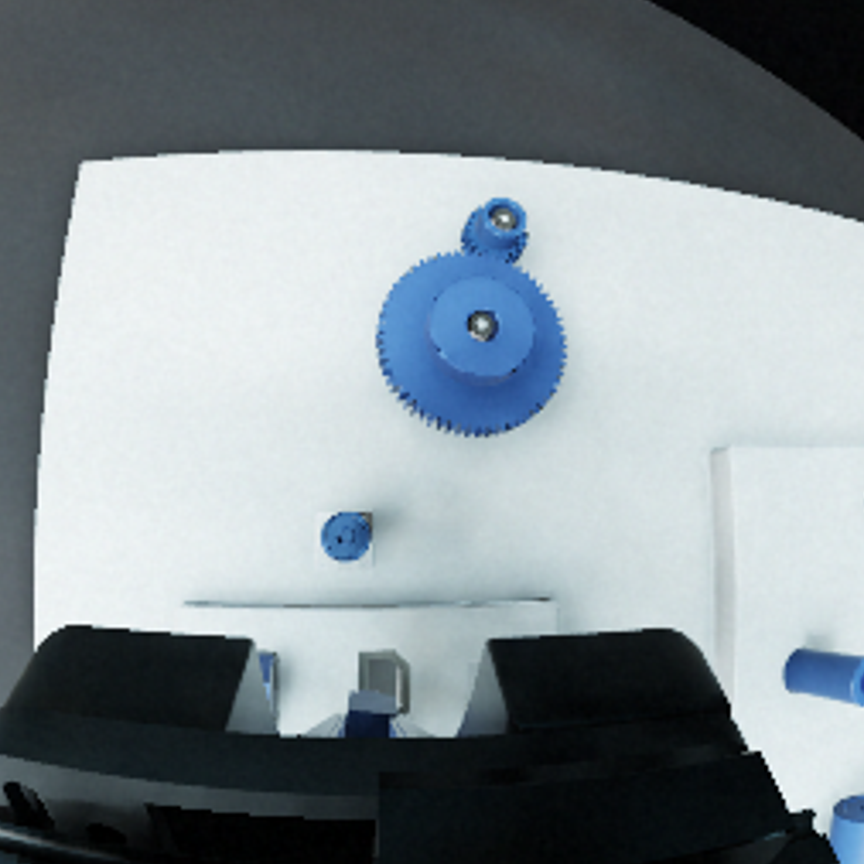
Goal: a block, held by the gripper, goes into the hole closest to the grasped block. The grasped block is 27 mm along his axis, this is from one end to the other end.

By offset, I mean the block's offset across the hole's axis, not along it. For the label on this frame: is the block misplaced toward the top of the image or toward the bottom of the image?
Bottom
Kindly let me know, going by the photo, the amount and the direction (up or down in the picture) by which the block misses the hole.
Down, 6.0 mm
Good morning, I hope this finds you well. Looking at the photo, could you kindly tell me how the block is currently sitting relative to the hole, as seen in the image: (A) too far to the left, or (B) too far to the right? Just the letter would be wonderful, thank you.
A
